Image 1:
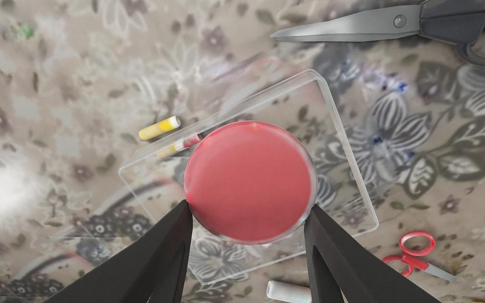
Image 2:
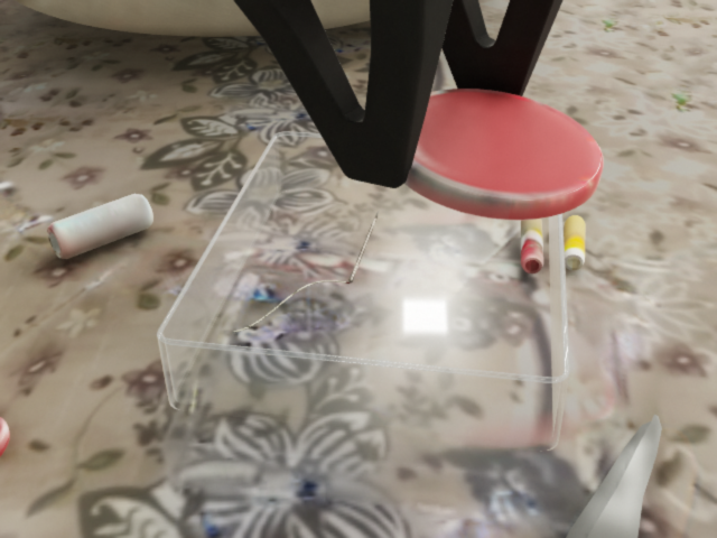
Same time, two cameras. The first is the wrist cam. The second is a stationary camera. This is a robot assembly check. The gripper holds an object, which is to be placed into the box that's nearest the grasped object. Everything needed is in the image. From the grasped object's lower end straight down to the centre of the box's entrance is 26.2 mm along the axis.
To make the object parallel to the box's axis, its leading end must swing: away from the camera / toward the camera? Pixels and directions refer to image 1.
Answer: toward
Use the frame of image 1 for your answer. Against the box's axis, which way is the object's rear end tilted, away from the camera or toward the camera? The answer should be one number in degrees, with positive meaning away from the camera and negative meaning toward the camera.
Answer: -7
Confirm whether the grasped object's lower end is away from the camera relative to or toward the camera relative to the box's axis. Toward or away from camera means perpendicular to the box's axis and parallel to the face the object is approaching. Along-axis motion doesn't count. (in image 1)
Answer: toward
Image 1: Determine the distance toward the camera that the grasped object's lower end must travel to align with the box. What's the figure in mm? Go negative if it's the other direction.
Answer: -25.7
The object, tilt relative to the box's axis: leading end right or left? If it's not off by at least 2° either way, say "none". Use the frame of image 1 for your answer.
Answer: none
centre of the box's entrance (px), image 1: (251, 200)
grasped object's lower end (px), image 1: (250, 183)
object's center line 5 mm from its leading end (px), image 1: (250, 189)
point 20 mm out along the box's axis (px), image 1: (250, 227)
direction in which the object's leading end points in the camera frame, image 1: [0.04, -0.30, 0.95]
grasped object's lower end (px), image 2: (488, 159)
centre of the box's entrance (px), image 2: (389, 228)
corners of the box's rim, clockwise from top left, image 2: (277, 132), (556, 149), (565, 380), (156, 338)
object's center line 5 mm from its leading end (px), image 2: (493, 139)
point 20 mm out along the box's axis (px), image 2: (390, 156)
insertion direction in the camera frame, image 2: [0.01, 0.83, 0.56]
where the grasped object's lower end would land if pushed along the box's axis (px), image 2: (480, 260)
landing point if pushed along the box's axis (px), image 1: (251, 152)
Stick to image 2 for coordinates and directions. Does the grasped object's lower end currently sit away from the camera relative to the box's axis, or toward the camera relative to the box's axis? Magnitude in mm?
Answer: toward, 12.8 mm
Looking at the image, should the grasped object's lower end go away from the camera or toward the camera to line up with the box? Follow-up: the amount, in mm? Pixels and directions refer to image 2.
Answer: away, 12.8 mm
